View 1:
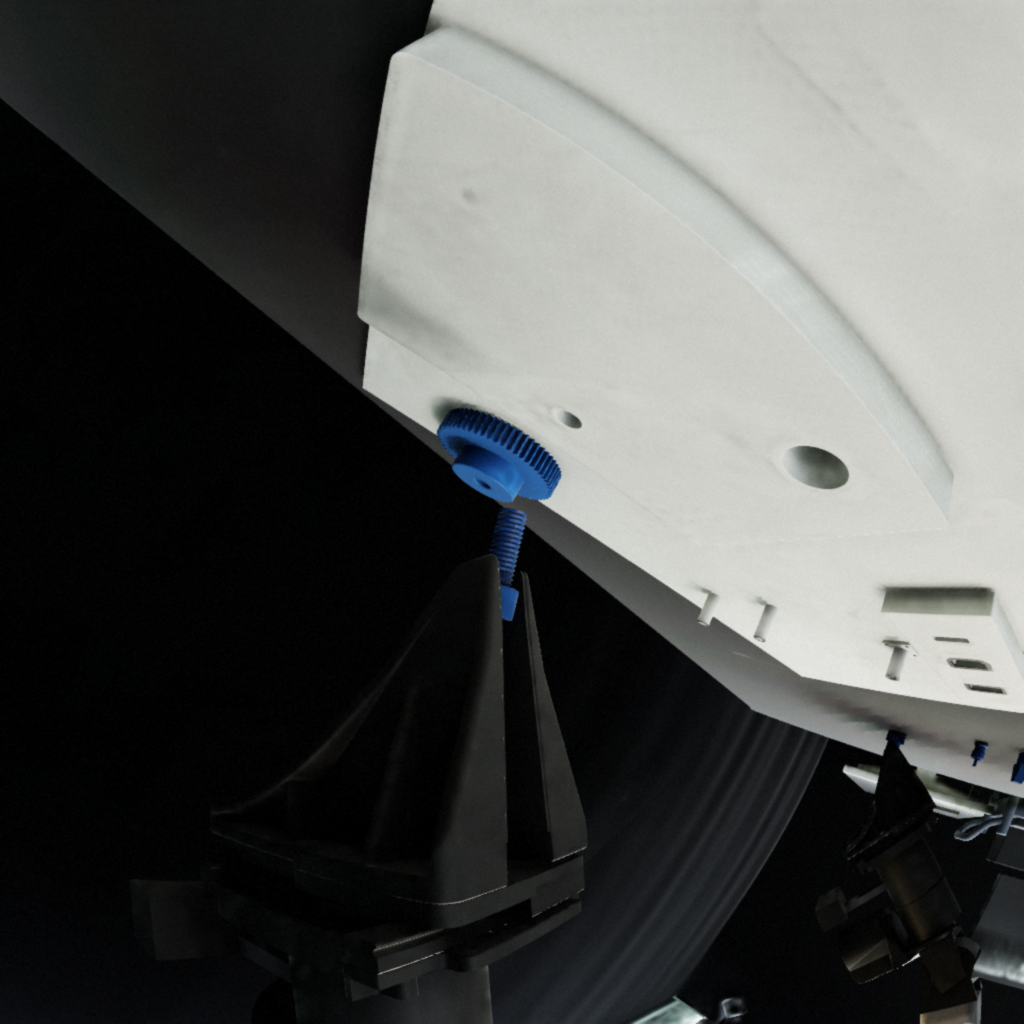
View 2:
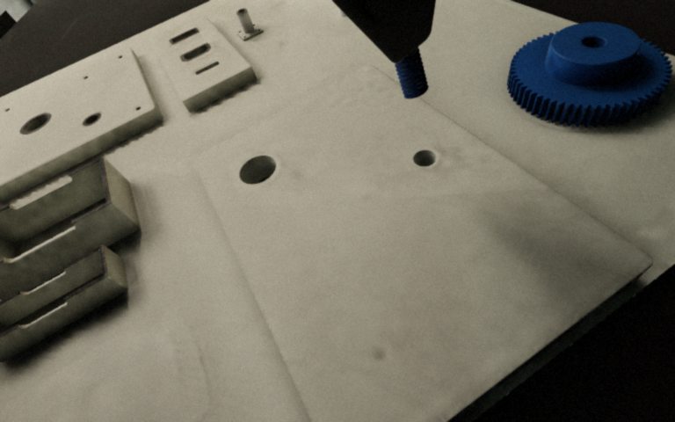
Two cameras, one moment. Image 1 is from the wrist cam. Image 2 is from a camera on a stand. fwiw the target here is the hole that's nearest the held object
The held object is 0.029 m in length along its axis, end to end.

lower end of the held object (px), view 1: (513, 512)
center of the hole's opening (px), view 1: (568, 419)
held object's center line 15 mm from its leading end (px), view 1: (500, 566)
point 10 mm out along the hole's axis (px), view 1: (553, 446)
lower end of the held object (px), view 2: (416, 91)
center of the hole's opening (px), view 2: (424, 158)
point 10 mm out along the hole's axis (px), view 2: (424, 139)
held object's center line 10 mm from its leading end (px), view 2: (407, 62)
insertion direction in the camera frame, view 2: [0.21, 0.59, 0.78]
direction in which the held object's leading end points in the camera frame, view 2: [0.38, 0.69, 0.61]
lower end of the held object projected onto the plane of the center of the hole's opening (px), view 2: (418, 166)
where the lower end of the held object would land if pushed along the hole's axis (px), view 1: (569, 412)

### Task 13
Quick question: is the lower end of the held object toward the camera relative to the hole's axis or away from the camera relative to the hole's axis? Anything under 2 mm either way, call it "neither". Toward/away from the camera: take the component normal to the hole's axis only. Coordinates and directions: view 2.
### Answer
toward

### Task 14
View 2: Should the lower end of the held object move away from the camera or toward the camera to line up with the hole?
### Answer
away

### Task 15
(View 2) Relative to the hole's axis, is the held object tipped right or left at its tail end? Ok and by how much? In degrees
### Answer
left, 12 degrees

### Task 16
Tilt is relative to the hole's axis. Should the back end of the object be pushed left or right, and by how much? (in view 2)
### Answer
Right, 12°

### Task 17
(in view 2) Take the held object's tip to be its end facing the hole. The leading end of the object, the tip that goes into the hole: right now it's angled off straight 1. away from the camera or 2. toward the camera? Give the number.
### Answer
2

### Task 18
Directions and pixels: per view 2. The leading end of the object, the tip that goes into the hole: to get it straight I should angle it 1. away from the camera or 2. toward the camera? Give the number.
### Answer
1

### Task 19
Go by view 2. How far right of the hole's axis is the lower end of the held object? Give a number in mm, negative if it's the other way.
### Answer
-2

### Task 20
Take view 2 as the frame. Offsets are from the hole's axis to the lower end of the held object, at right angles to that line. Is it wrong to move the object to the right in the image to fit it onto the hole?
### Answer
No
